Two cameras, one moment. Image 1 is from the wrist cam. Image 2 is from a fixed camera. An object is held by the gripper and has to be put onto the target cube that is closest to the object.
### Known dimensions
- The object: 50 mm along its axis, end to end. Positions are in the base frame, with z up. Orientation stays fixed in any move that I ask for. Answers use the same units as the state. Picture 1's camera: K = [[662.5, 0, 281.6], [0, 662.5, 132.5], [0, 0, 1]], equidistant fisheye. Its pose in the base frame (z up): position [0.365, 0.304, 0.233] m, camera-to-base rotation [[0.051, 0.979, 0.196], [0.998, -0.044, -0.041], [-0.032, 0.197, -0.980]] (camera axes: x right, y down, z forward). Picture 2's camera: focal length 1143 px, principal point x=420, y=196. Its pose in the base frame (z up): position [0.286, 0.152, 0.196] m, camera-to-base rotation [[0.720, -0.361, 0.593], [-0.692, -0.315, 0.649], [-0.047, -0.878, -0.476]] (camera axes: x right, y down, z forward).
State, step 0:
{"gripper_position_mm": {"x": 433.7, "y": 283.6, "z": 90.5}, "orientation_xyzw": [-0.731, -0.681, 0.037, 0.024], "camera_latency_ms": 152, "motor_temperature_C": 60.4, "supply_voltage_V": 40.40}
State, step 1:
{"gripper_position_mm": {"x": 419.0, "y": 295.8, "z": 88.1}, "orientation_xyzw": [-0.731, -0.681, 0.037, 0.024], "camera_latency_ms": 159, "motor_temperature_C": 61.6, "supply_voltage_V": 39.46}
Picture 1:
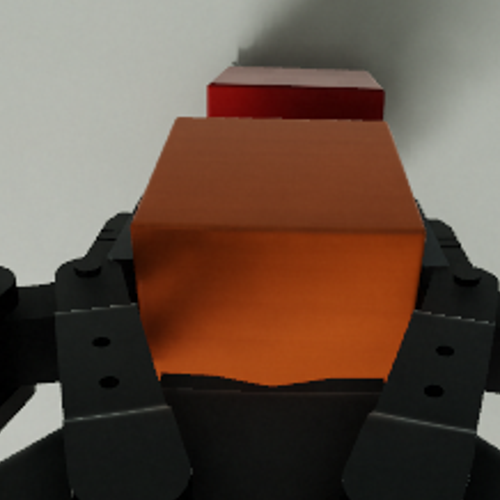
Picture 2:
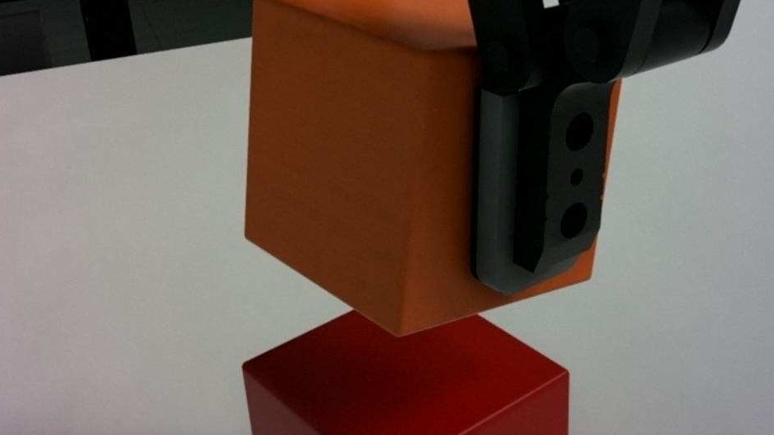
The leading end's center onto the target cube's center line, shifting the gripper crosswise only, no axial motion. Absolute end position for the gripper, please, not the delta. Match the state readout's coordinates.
{"x": 416.3, "y": 298.8, "z": 88.1}

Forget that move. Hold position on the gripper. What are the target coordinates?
{"x": 419.0, "y": 295.8, "z": 88.1}

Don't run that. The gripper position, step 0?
{"x": 433.7, "y": 283.6, "z": 90.5}

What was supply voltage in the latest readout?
39.46 V
